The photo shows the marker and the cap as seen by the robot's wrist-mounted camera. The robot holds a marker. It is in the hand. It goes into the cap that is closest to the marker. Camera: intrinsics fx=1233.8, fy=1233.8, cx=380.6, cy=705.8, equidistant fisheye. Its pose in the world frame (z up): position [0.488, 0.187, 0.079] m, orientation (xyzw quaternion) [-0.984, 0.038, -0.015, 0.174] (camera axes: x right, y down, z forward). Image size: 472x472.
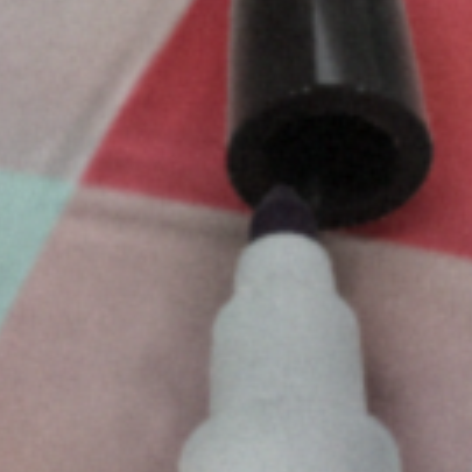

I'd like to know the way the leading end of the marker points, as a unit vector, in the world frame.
[0.02, 1.00, -0.04]

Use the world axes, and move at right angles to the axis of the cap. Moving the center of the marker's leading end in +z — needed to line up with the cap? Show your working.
Move right ≈ 3.9 mm, along [1.00, 0.00, 0.01]
Move away from the camera ≈ -1.6 mm, along [0.01, 0.00, -1.00]
z: 3.9 × 0.01 + -1.6 × -1.0 = 1.6 mm
Answer: Yes

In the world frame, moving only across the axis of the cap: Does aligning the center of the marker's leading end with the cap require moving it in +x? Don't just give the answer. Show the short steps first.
Move right ≈ 3.9 mm, along [1.00, 0.00, 0.01]
Move away from the camera ≈ -1.6 mm, along [0.01, 0.00, -1.00]
x: 3.9 × 1.0 + -1.6 × 0.01 = 3.9 mm
Answer: Yes

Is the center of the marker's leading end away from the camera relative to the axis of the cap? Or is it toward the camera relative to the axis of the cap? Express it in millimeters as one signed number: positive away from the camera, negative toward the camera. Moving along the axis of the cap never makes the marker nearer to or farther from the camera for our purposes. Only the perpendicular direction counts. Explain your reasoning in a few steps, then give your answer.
Leading end at (281, 189), cap at (330, 164)
Gap along the axis ≈ 1.0 mm
Pushed straight in, it lands at (281, 181)
Its miss has a component of 13.5 px away from the camera
Scale that way ≈ 8.67 px/mm
Offset = 13.5 / 8.67 = 1.6 mm
Answer: +1.6

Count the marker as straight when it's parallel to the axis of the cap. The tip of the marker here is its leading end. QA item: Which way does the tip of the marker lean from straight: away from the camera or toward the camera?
The tip leans 3° away from the camera.

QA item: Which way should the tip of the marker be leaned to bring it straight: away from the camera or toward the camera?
The tip should be leaned 3° toward the camera.

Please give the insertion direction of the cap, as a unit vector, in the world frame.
[0.00, 1.00, 0.00]

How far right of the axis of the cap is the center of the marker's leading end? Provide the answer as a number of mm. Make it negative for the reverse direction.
-3.9

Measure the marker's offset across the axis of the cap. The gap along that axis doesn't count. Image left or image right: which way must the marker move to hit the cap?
Image right
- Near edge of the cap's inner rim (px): (328, 114)
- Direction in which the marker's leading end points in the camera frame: [-0.06, -0.92, 0.38]
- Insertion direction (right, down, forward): [-0.08, -0.94, 0.34]
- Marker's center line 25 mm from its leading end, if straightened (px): (295, 451)
